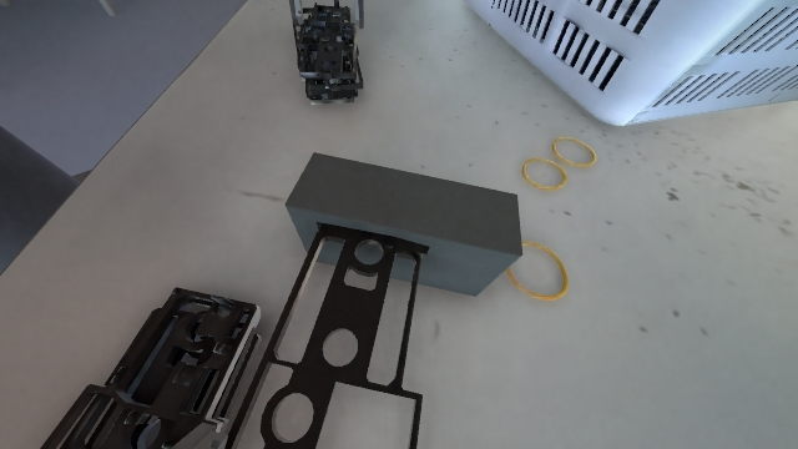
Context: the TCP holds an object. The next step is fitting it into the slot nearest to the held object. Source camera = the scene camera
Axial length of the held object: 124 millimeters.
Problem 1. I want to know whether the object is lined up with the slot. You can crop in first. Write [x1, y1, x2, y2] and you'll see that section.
[240, 149, 540, 449]
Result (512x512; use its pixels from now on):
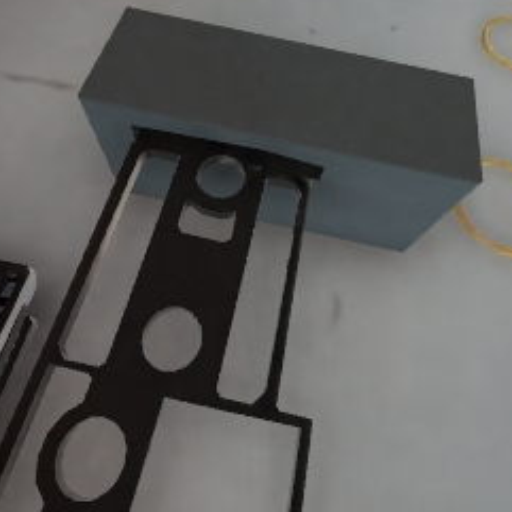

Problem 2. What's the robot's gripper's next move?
It's lined up and straight, so slide it straight in.
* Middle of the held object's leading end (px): (224, 153)
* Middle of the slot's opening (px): (227, 151)
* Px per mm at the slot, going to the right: 4.6
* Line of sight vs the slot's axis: 61°
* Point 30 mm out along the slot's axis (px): (186, 293)

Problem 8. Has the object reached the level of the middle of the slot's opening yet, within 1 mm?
Yes
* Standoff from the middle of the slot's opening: 0.6 mm
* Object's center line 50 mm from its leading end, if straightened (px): (144, 430)
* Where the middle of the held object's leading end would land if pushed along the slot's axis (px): (225, 151)
